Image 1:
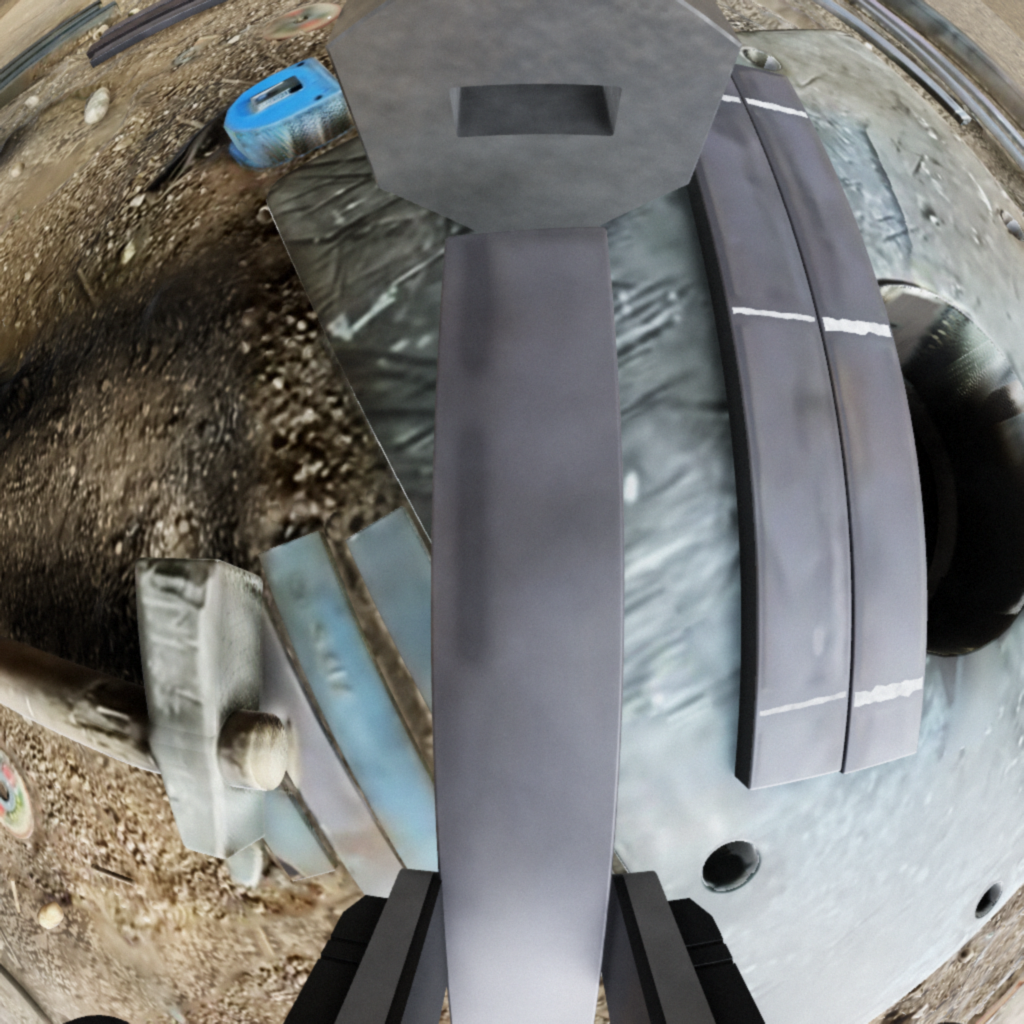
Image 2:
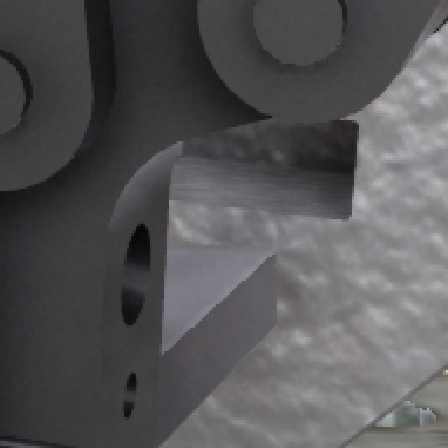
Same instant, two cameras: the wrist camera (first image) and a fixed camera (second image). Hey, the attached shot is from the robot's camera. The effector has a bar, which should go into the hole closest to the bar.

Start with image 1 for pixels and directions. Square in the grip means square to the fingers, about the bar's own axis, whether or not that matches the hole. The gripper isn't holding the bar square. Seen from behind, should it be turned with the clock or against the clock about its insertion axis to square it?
It should be turned with the clock.
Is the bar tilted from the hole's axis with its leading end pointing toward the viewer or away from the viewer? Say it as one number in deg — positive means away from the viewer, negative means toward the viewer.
0
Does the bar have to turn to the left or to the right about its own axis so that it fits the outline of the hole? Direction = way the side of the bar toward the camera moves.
right
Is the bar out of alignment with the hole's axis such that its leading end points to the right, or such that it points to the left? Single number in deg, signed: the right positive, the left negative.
1
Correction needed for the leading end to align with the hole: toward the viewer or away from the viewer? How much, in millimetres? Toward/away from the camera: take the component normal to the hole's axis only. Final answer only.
toward, 10.0 mm
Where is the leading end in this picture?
(527, 244)
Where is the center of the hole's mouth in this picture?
(535, 110)
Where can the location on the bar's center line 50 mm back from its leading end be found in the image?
(529, 569)
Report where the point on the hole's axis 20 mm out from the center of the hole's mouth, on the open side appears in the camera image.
(541, 190)
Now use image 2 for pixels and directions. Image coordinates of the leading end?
(167, 283)
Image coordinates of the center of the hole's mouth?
(239, 158)
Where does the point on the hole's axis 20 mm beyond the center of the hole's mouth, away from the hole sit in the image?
(199, 189)
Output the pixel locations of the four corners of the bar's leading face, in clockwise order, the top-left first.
(58, 240), (277, 244), (279, 326), (62, 320)
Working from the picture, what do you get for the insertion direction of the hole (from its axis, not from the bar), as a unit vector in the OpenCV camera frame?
[0.24, -0.23, 0.94]
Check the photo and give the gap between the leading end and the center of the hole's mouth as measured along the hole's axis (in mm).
22.7 mm
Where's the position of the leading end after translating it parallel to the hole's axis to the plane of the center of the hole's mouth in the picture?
(215, 241)
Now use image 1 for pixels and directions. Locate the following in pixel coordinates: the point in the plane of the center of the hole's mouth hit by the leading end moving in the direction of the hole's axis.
(523, 151)
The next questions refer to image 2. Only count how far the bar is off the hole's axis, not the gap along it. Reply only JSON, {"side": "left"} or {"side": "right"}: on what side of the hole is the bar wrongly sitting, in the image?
{"side": "left"}
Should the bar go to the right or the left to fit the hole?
It should go to the right.
